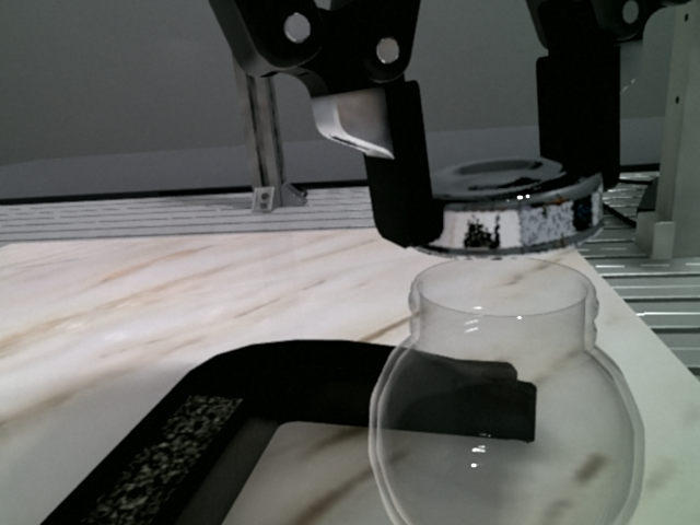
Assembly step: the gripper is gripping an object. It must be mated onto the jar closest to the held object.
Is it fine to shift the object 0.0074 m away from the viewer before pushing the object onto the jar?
Not yet. That move goes the wrong way. Tilt the object's top 3° to the right and 3° away from the viewer, pivoting on its leading end. Move the object 0.0074 m toward the viewer. Then push it straight on.
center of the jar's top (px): [499, 282]
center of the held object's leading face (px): [497, 226]
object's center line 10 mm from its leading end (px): [495, 190]
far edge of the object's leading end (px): [497, 201]
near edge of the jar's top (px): [499, 319]
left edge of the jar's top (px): [410, 280]
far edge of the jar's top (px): [499, 255]
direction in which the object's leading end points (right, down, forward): [0.15, 0.93, 0.33]
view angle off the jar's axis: 70°
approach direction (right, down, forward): [0.08, 0.95, 0.31]
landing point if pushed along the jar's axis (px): [497, 272]
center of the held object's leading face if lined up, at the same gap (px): [499, 233]
